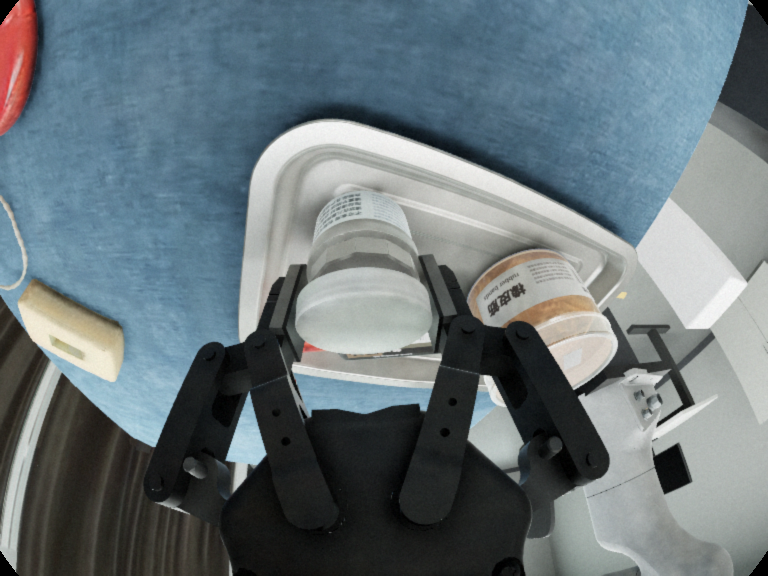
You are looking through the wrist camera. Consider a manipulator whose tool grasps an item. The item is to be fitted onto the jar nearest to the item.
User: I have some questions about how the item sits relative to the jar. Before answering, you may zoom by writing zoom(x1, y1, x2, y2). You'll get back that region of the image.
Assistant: zoom(260, 200, 470, 410)
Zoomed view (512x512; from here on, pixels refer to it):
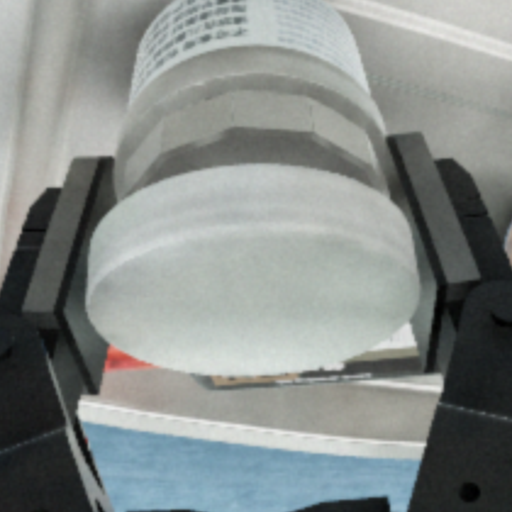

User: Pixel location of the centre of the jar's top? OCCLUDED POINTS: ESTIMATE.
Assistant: [256, 233]

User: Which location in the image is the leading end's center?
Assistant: [251, 258]

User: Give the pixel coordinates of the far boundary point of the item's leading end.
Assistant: [255, 324]

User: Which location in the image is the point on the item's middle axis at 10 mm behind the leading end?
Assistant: [254, 313]

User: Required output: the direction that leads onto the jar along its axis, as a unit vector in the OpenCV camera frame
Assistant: [-0.08, -0.71, 0.69]

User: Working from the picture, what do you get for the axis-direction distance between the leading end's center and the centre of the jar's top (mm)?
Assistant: 5

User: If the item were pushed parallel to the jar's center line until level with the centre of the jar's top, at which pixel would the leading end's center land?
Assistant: [250, 233]

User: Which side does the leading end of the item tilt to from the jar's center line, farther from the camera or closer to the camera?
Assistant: Closer

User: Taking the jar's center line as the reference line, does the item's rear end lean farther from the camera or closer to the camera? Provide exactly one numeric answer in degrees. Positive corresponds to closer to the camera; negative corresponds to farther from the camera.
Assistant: -12

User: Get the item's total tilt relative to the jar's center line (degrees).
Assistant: 12
